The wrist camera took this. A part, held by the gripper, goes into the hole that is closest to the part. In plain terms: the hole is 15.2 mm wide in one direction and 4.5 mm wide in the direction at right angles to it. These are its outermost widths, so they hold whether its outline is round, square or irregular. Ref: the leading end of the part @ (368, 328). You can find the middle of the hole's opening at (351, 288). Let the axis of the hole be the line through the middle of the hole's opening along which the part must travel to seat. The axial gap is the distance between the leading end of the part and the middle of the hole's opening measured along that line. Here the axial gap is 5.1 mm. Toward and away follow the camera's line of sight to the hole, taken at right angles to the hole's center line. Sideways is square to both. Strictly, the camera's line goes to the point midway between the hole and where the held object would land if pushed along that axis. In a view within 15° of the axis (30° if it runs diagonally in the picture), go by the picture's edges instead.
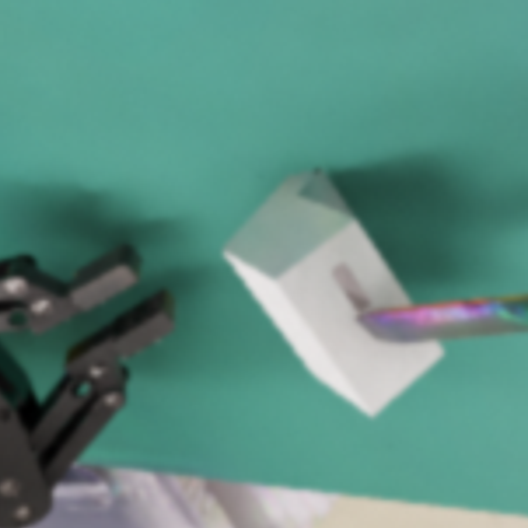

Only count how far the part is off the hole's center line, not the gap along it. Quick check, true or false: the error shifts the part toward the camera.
False
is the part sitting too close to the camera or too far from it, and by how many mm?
too far from the camera, 8 mm
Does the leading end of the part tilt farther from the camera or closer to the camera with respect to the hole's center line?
Closer
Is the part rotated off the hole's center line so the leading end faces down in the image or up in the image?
Down
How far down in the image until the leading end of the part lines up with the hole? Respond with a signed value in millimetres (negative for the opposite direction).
-7
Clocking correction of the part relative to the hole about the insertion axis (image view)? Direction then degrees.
CW 10 deg
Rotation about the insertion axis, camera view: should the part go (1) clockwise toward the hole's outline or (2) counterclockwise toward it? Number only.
1
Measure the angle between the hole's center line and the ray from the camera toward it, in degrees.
26°
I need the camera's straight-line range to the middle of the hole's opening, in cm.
31.0 cm
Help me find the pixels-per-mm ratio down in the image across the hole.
3.9
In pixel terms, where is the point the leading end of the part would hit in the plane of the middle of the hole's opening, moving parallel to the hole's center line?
(360, 323)
